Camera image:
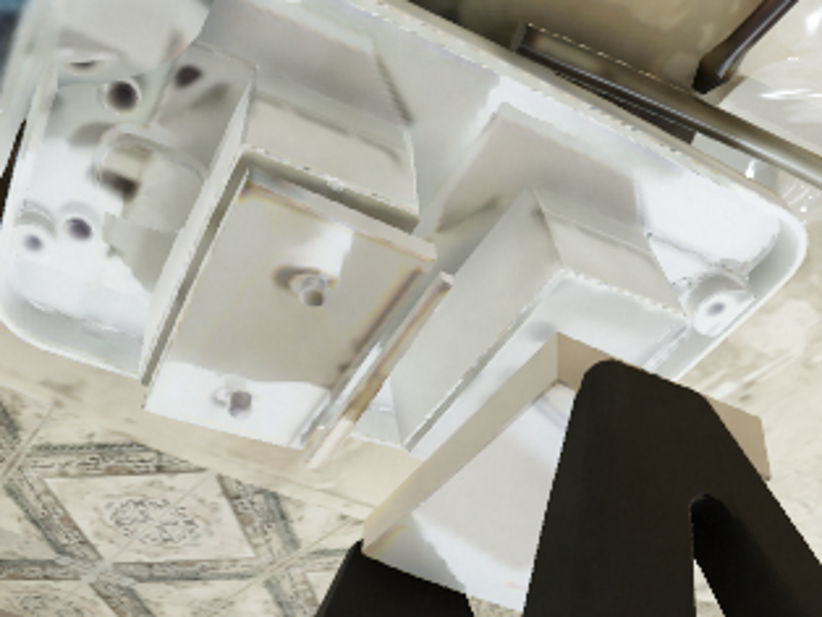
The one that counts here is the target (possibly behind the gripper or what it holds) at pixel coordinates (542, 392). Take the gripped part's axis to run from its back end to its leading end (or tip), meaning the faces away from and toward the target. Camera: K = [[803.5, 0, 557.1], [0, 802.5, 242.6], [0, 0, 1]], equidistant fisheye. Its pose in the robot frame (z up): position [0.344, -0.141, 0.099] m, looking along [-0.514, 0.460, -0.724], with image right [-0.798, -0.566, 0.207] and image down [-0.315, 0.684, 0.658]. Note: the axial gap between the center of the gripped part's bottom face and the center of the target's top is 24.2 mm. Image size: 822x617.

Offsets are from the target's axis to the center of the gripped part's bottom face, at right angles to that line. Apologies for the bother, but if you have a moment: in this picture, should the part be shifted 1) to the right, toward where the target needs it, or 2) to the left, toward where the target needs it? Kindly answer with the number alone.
1
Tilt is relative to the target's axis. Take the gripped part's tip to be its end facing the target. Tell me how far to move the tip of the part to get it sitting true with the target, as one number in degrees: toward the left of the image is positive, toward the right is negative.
12°
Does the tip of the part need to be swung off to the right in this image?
No.
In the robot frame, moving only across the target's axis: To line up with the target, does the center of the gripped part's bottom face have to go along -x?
Yes
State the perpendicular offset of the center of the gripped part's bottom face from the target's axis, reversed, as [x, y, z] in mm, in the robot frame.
[-12.5, 10.3, 0.0]
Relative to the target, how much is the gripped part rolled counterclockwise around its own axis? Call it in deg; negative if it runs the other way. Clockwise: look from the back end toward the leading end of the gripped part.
3
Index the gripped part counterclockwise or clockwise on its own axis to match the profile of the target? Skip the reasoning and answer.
Clockwise
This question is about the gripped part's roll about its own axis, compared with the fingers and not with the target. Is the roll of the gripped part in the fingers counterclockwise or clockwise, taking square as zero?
Counterclockwise
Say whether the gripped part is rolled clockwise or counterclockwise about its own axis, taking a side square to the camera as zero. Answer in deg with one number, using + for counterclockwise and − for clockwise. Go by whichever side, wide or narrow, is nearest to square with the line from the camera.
-31
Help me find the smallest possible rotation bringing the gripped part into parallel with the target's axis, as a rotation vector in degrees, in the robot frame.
[7, -10, 0]
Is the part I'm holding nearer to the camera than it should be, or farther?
It's nearer than it should be.
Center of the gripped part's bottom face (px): (545, 478)
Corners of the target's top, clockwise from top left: (569, 268), (694, 315), (522, 482), (405, 458)
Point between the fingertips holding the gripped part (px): (503, 477)
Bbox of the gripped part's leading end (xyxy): [364, 327, 766, 571]
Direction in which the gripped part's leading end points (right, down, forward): [0.00, -0.67, 0.74]
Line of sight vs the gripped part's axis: 59°
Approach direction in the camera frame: [-0.21, -0.66, 0.72]
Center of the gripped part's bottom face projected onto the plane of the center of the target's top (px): (510, 329)
